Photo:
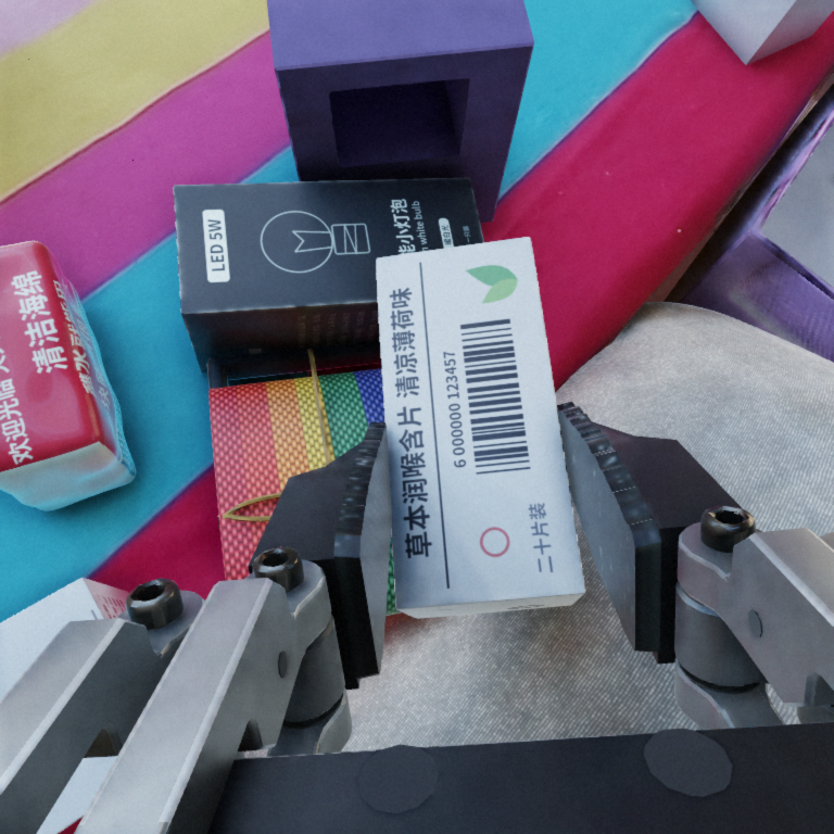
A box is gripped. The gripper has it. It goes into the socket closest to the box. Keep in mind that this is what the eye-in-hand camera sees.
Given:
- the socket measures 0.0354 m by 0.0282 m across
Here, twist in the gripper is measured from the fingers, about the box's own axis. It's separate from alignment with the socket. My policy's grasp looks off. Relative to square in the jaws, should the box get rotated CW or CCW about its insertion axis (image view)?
CW
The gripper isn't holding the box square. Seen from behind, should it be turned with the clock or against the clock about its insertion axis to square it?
It should be turned with the clock.
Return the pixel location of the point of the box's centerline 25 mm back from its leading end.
(467, 376)
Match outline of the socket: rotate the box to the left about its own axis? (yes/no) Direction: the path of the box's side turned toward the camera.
no
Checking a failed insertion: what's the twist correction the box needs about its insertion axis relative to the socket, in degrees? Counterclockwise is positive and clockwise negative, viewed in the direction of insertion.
-8.8°
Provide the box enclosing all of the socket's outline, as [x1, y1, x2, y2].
[328, 77, 470, 168]
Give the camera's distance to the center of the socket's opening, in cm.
19.2 cm
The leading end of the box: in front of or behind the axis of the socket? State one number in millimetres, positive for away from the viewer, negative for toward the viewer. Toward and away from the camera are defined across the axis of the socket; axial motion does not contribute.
-8
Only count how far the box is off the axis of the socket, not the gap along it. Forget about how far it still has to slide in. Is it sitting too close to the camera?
Yes
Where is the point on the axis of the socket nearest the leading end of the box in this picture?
(429, 299)
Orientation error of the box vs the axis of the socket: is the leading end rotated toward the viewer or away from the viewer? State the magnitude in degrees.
3.7° away
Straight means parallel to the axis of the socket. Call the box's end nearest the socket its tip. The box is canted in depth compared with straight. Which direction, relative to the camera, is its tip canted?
Away from the camera
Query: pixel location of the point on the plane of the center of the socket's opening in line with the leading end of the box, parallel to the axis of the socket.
(422, 98)
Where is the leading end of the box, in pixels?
(456, 278)
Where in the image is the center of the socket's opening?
(399, 126)
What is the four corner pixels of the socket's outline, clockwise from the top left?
(328, 91), (470, 77), (460, 155), (338, 168)
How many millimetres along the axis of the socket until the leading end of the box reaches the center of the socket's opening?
52 mm
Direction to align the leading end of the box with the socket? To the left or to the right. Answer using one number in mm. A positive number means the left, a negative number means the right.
+7
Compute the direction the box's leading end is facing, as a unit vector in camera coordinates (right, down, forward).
[-0.07, -0.93, 0.35]
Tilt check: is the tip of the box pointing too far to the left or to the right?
right
